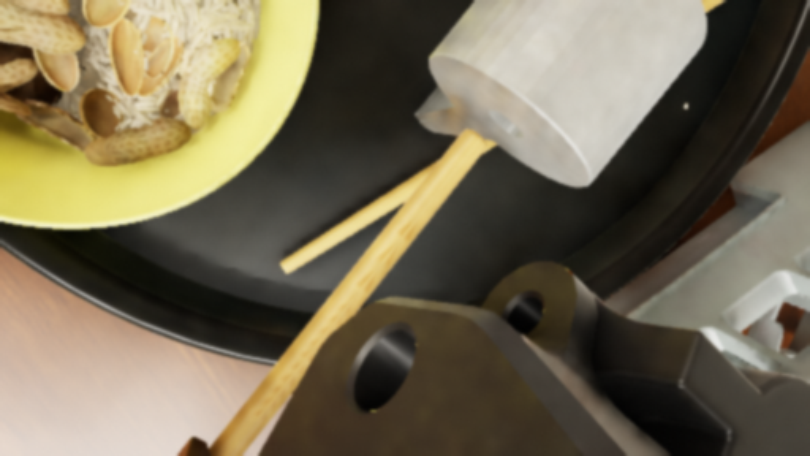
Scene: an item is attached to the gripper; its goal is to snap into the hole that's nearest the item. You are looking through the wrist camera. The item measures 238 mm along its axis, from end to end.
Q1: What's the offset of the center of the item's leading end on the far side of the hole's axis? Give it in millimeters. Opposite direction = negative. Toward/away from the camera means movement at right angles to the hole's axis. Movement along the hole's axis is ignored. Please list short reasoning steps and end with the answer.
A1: Leading end at [477, 135], hole at [506, 124]
Gap along the axis ≈ 5.6 mm
Pushed straight in, it lands at [491, 118]
Its miss has a component of 4.1 px further from the camera
Scale that way ≈ 1.01 px/mm
Offset = 4.1 / 1.01 = 4.1 mm
Answer: 4.1
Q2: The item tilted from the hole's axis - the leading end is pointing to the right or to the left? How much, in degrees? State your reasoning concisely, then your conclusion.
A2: Leading end at [477, 135]
50 mm back along its center line: [351, 293]
If it were straight, that would be at [350, 292]
The difference has a component of 1.5 px to the right
At about 4.04 px/mm, that's 1.5 / 4.04 = 0.4 mm
Its back end leans asin(0.4 / 50) = 0° that way
Answer: 0 deg
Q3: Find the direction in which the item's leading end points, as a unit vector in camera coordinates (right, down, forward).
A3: [0.62, -0.78, 0.01]
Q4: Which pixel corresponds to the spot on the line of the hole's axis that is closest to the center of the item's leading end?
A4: [491, 142]
